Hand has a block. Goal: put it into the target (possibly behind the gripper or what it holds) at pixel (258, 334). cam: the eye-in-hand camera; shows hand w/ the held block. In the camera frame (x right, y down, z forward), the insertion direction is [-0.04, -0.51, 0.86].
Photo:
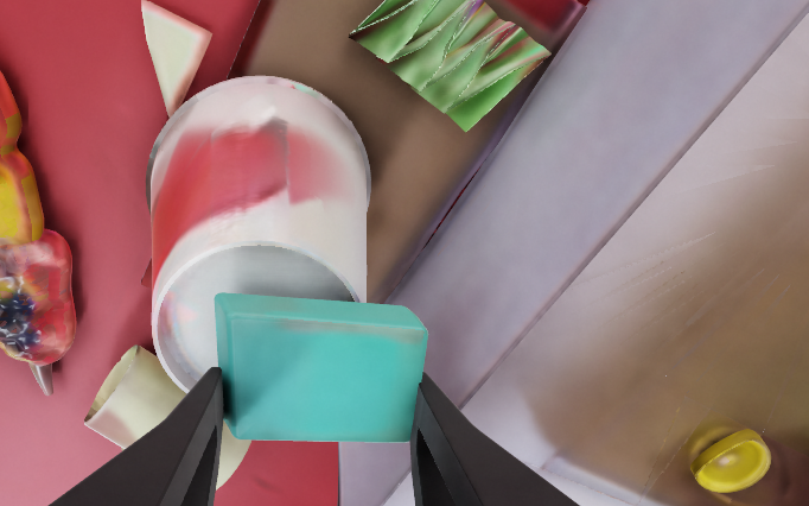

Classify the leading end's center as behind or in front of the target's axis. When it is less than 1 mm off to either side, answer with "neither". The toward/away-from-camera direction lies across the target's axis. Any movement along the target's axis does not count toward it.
Behind
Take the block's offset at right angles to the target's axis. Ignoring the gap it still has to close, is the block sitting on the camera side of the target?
No
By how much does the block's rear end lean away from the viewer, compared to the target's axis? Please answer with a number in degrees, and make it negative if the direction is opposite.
2.6
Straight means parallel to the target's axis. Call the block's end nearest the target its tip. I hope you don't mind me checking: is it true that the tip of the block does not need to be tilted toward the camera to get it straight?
Yes
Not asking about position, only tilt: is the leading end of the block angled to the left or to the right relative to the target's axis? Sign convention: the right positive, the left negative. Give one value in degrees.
-0.8
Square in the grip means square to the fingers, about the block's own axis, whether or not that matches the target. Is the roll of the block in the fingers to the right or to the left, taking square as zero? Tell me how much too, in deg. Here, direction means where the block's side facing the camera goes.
Left, 0.3°
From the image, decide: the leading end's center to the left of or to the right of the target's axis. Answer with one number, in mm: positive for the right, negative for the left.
13.7
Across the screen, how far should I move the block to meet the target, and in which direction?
13.7 mm to the left
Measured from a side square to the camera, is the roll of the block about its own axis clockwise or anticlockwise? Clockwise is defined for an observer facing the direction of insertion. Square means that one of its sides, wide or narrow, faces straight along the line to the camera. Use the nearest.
Clockwise
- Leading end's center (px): (312, 360)
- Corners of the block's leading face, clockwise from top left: (213, 291), (414, 295), (398, 420), (221, 418)
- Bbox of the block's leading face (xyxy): [213, 291, 414, 420]
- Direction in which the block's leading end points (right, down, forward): [-0.05, -0.55, 0.83]
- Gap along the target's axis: 3.8 mm
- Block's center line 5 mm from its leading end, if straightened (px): (312, 372)
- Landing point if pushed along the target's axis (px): (312, 350)
